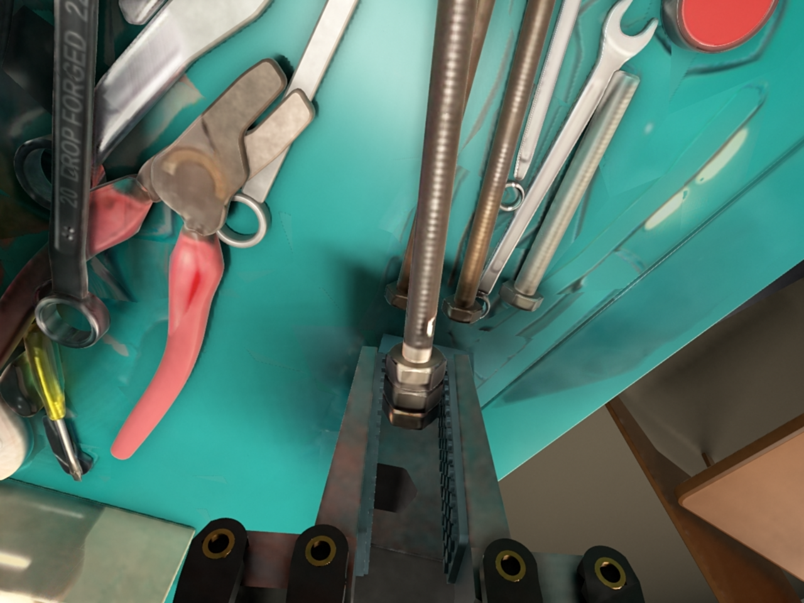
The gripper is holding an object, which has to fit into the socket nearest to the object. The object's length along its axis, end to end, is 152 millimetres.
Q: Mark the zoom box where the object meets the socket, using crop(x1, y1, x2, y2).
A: crop(160, 130, 630, 600)
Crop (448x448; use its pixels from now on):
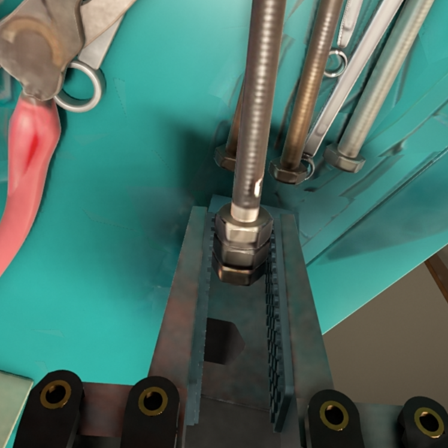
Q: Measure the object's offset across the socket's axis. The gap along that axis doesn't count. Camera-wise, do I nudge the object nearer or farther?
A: nearer
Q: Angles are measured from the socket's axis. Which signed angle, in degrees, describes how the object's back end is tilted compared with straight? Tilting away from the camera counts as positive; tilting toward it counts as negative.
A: +3°
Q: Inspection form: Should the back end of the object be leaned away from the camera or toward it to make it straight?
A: The back end should be leaned 3° toward the camera.
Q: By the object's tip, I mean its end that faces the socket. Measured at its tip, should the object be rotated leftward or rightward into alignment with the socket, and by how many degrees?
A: Leftward, 6°
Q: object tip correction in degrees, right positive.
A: -6
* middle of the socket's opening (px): (216, 340)
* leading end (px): (237, 270)
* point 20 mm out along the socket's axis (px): (226, 300)
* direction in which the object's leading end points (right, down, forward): [-0.09, 0.89, 0.44]
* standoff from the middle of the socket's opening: 24.3 mm
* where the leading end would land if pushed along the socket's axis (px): (226, 318)
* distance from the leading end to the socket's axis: 10.7 mm
